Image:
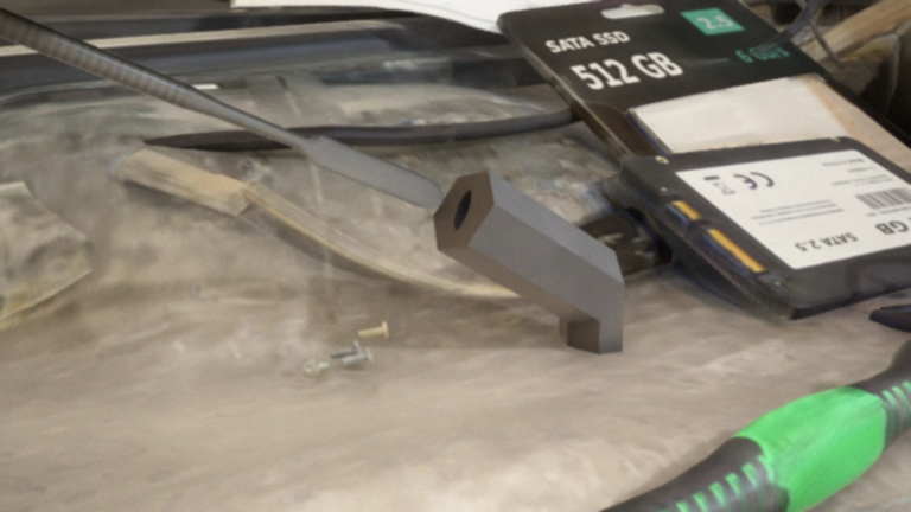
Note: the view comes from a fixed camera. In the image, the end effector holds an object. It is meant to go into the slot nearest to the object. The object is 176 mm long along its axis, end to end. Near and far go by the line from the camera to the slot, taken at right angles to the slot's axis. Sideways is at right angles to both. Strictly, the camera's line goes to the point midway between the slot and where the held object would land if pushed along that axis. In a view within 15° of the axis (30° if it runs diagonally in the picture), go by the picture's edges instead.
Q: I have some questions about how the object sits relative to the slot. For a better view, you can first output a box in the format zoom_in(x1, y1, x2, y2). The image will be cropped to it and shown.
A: zoom_in(310, 80, 510, 280)
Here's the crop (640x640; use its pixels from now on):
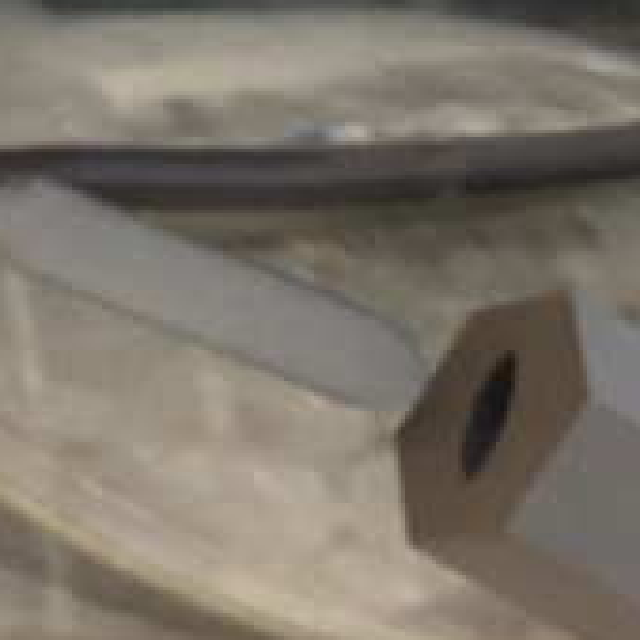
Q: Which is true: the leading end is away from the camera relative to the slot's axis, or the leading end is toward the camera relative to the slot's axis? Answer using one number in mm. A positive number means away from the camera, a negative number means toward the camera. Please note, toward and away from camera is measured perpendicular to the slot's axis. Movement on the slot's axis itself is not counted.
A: 4.7
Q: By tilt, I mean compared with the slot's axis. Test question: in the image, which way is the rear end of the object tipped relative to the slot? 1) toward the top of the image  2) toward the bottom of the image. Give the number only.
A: 2
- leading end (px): (424, 382)
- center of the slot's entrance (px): (488, 416)
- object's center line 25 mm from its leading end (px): (81, 244)
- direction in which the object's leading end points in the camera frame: [0.79, 0.29, 0.54]
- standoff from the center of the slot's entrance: 2.2 mm
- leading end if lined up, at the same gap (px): (462, 400)
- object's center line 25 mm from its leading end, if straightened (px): (111, 193)
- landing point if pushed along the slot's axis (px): (450, 398)
